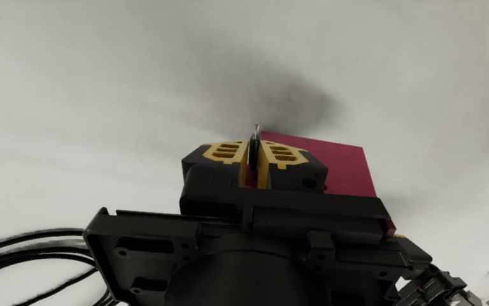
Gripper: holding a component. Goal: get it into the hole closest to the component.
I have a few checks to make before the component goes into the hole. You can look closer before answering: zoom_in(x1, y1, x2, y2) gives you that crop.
zoom_in(200, 100, 300, 200)
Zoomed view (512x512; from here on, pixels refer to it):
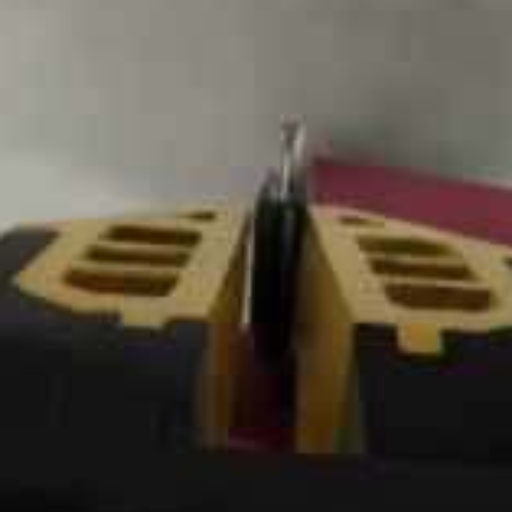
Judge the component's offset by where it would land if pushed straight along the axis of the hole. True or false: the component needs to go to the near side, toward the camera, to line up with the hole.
True
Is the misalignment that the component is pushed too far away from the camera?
Yes
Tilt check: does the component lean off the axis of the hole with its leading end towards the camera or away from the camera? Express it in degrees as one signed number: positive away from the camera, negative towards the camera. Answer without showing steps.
1
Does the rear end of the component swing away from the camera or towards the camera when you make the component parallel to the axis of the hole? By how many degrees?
Away, 1°
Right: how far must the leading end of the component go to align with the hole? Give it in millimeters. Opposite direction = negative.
3.5
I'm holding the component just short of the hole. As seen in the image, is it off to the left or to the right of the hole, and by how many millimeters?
To the left, 3.5 mm
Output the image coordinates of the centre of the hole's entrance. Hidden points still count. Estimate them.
(293, 380)
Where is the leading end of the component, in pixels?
(270, 353)
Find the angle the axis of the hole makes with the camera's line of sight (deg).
52°
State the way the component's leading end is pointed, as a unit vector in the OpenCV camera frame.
[-0.05, 0.82, 0.57]
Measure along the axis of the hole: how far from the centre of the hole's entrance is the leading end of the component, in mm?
1.6 mm
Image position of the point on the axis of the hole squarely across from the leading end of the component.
(294, 371)
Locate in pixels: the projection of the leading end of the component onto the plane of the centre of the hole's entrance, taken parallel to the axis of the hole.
(269, 362)
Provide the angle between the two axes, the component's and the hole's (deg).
1°
